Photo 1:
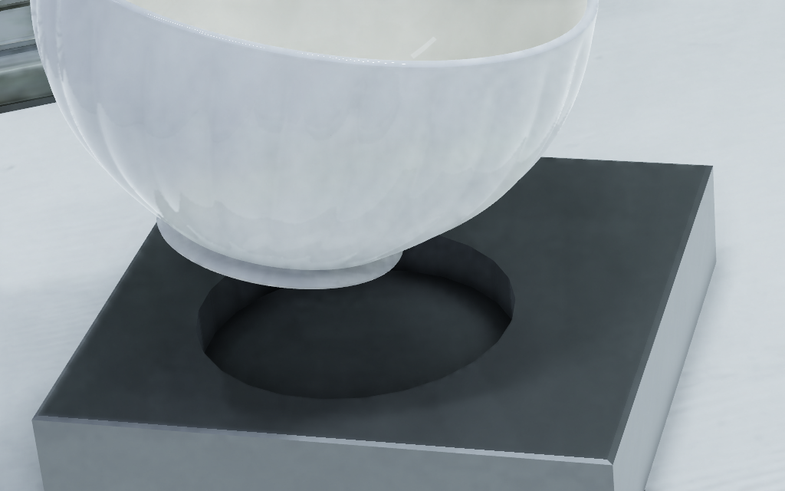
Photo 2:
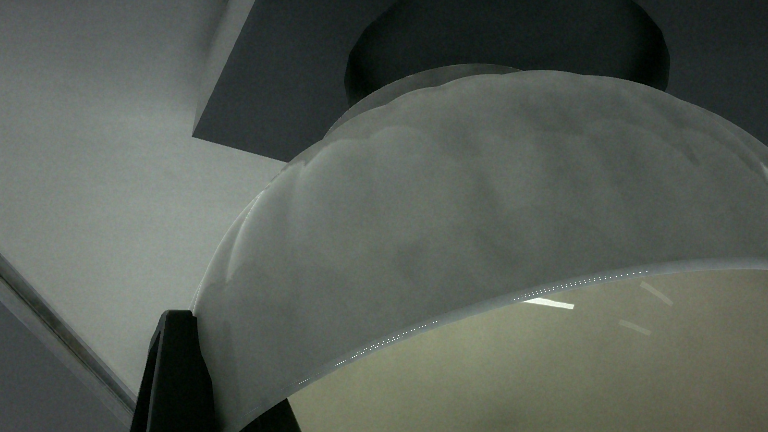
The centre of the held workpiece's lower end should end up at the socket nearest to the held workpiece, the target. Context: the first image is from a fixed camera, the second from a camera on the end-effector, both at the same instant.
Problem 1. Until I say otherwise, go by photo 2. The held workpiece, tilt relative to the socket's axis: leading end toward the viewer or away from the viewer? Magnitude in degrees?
2° away
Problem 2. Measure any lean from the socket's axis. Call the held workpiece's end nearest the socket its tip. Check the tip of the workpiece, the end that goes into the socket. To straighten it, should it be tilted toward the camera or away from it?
Toward the camera
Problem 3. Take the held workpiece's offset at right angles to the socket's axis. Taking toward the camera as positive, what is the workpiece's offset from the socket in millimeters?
4 mm
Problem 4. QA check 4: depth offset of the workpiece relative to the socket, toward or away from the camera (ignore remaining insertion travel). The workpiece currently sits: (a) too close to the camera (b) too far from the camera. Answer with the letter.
a
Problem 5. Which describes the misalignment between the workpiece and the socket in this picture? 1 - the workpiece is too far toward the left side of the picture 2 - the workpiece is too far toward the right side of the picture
1
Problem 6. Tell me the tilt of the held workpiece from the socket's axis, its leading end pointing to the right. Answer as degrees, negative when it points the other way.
-14
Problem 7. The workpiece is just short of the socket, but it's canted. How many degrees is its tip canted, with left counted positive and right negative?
+14°
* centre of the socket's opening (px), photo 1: (355, 310)
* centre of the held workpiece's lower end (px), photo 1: (279, 234)
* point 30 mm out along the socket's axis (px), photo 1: (342, 193)
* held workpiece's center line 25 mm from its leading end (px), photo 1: (294, 130)
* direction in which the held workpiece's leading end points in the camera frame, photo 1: [-0.14, 0.90, 0.42]
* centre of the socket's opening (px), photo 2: (504, 88)
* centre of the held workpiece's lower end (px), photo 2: (439, 155)
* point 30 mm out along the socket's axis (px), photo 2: (509, 202)
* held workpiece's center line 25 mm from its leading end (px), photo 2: (471, 255)
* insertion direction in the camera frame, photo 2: [0.03, -0.86, 0.52]
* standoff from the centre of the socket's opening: 21 mm
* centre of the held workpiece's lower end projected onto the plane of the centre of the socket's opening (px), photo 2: (439, 78)
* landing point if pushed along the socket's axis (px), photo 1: (289, 313)
